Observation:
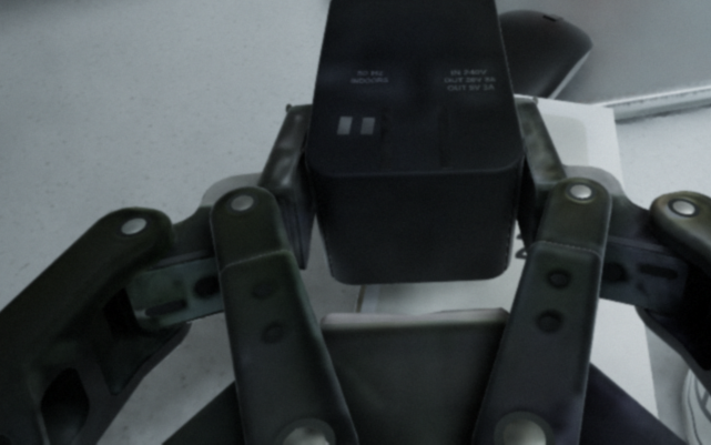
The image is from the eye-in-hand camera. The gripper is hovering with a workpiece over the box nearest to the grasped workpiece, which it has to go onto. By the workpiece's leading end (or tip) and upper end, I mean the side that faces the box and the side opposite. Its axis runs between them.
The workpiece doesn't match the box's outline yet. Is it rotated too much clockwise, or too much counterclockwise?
It's rotated too much counterclockwise.
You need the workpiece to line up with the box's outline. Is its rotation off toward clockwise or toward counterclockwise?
It's off toward counterclockwise.
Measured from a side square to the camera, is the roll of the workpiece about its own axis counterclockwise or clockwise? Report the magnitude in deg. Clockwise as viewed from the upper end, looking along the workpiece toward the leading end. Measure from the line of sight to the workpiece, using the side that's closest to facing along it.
clockwise, 1°
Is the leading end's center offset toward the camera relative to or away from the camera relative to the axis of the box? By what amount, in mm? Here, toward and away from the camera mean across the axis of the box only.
toward, 11.4 mm
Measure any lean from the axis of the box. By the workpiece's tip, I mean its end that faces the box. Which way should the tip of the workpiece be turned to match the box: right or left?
Left
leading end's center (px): (417, 170)
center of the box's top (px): (505, 219)
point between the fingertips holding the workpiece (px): (415, 131)
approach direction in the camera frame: [-0.09, 0.76, 0.65]
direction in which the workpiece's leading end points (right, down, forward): [0.00, 0.76, 0.65]
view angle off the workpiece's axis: 42°
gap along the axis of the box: 28.7 mm
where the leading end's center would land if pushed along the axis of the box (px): (412, 231)
